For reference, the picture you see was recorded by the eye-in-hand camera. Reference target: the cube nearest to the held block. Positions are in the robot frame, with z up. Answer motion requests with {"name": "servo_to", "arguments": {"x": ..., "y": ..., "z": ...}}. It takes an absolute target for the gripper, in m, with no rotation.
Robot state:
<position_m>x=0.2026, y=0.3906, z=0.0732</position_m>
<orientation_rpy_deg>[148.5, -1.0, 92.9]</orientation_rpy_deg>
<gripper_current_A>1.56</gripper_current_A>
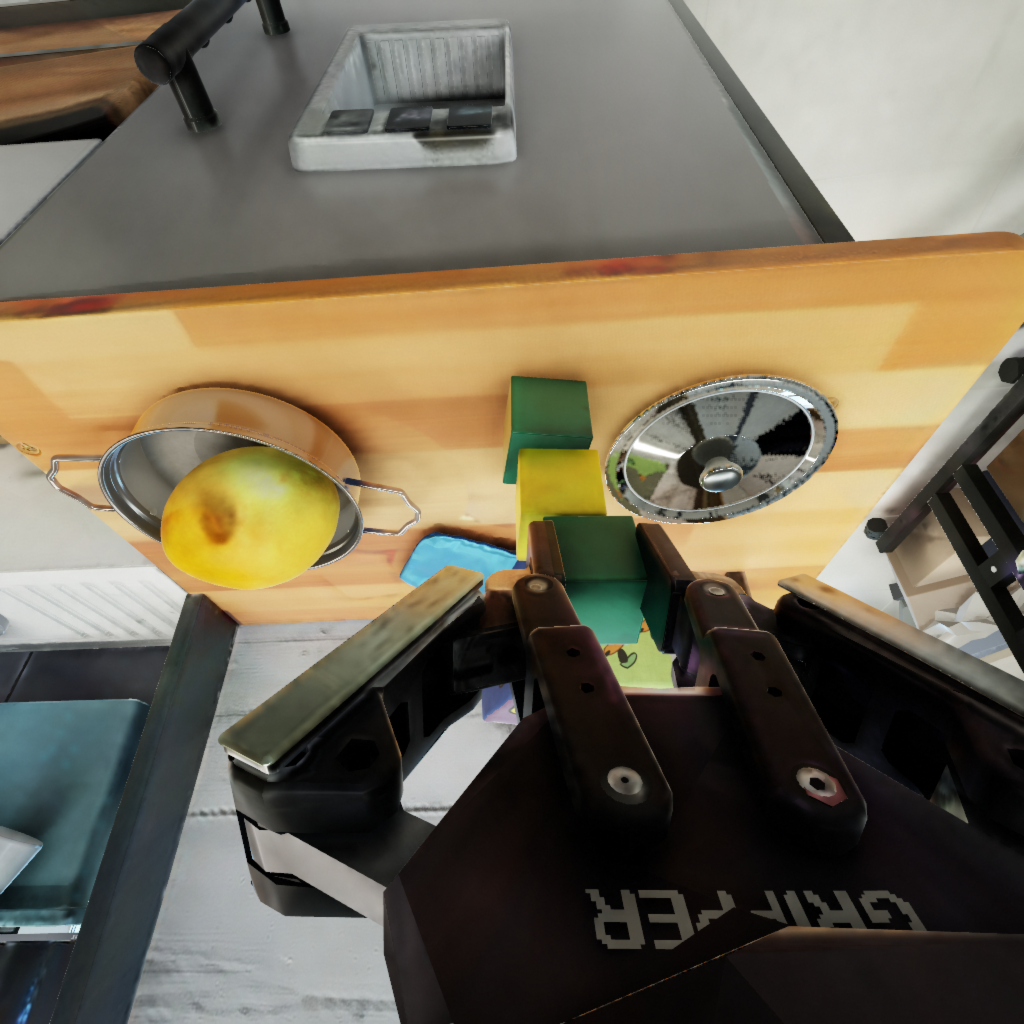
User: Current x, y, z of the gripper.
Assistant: x=0.2026, y=0.3906, z=0.0732
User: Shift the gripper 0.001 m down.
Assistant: {"name": "servo_to", "arguments": {"x": 0.2026, "y": 0.3906, "z": 0.0722}}
